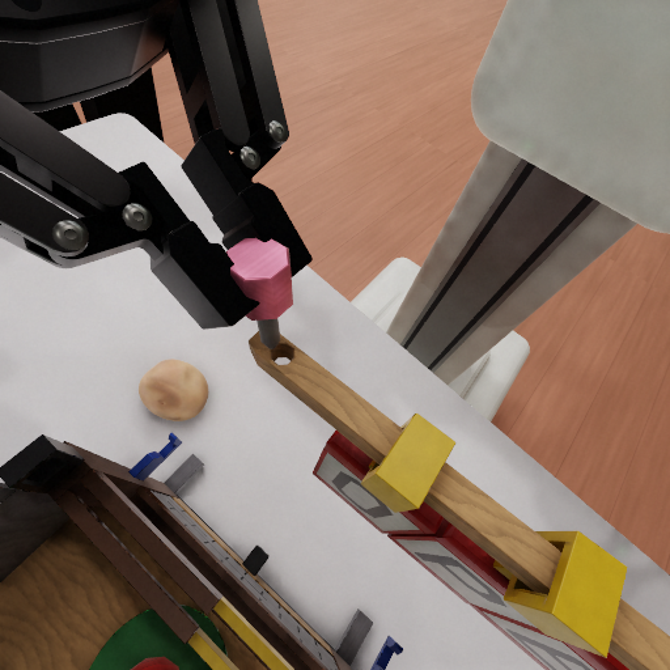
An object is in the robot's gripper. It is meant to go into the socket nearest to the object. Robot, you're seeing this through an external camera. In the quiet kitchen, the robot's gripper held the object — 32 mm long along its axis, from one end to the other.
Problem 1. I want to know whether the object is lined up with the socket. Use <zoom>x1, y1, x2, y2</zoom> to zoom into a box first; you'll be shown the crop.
<zoom>180, 270, 330, 420</zoom>
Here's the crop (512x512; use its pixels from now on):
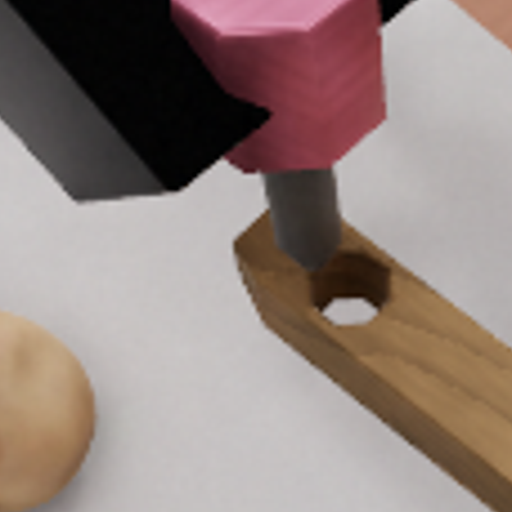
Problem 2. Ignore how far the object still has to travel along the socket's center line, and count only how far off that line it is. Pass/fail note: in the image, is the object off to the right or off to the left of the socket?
Off to the left
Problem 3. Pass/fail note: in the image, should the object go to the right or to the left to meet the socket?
To the right
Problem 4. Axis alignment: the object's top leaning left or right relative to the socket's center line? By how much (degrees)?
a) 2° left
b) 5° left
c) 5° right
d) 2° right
b
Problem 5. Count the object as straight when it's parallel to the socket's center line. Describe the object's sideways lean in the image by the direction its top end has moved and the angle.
Left, 5°
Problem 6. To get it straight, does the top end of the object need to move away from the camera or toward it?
Toward
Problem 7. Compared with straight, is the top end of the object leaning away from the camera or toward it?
Away
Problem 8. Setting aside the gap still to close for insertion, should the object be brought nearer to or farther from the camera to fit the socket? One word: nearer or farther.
nearer
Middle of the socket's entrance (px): (350, 287)
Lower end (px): (314, 261)
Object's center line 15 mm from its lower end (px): (293, 141)
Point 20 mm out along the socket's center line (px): (353, 158)
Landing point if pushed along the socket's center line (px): (314, 273)
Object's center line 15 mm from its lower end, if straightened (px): (310, 163)
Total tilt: 9°
